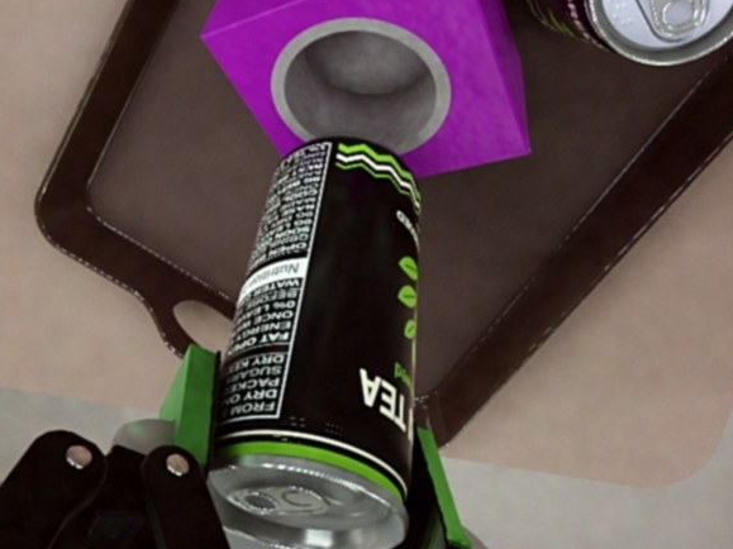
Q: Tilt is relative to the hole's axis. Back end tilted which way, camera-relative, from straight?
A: Toward the camera.
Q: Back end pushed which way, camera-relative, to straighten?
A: Away from the camera.
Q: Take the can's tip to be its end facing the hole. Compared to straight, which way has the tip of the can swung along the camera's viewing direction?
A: Away from the camera
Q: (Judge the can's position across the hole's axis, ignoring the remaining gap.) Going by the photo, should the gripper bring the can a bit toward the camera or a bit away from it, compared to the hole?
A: A bit toward the camera, 21.0 mm.
